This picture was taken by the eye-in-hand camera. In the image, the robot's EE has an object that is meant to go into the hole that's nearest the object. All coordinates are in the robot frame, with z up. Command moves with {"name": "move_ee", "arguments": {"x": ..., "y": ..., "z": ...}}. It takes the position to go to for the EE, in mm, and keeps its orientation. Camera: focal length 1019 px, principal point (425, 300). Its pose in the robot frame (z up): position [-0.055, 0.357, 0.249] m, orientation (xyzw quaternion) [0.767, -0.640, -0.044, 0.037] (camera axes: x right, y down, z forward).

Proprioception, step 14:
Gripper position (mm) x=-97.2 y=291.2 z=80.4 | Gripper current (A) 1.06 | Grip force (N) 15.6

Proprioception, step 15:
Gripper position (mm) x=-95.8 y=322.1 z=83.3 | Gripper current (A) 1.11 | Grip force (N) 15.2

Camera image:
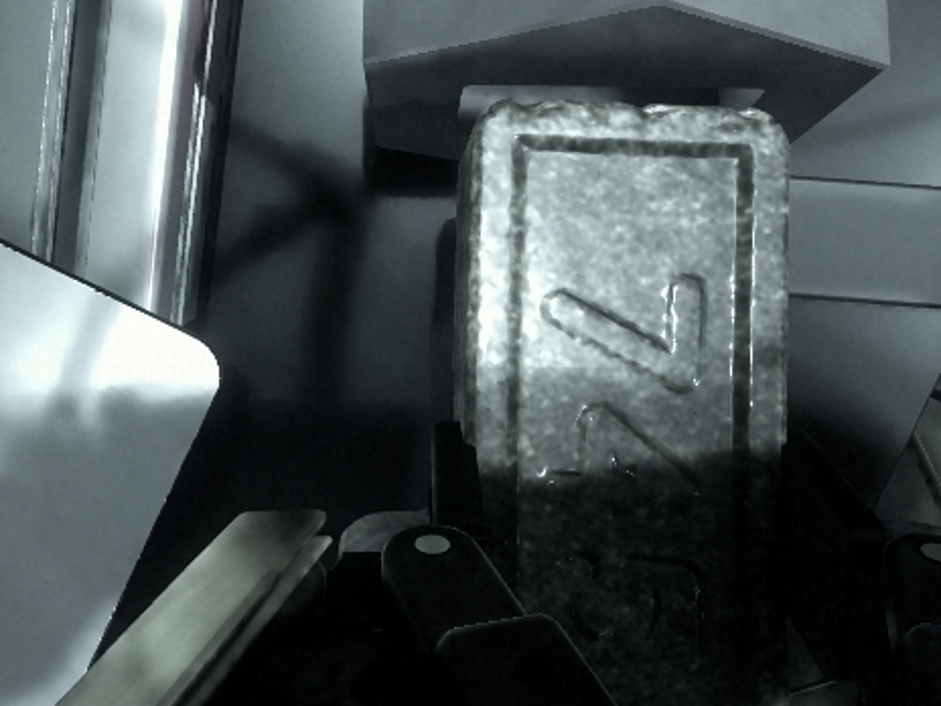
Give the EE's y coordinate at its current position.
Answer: 322.1 mm

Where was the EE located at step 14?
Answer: x=-97.2 y=291.2 z=80.4

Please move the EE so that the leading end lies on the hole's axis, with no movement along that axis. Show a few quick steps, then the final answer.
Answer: Now at x=-95.8 y=322.1 z=83.3
Move by x=-2.7 y=0.0 z=-10.6
x: -95.8 - 2.7 = -98.5
y: 322.1 + 0.0 = 322.1
z: 83.3 - 10.6 = 72.7
Answer: {"name": "move_ee", "arguments": {"x": -98.5, "y": 322.1, "z": 72.7}}
